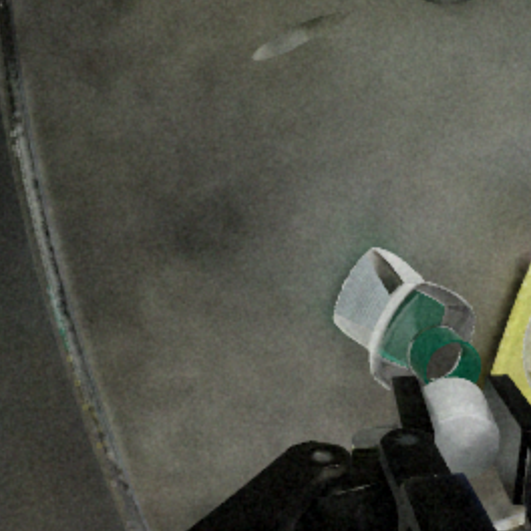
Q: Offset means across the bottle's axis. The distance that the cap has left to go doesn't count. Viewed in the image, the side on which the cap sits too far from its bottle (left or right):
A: Left

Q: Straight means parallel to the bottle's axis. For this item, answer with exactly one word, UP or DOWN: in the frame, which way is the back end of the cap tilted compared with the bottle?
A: DOWN

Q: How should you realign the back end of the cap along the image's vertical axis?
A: Tilt it up

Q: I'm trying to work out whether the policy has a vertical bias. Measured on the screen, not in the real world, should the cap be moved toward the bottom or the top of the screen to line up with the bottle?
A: Top

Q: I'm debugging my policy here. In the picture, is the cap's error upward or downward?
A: Downward

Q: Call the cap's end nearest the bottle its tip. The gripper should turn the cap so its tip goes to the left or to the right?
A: So the tip goes to the left.

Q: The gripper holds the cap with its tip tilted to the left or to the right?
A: The tip is tilted to the right.

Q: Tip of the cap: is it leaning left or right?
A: Right.
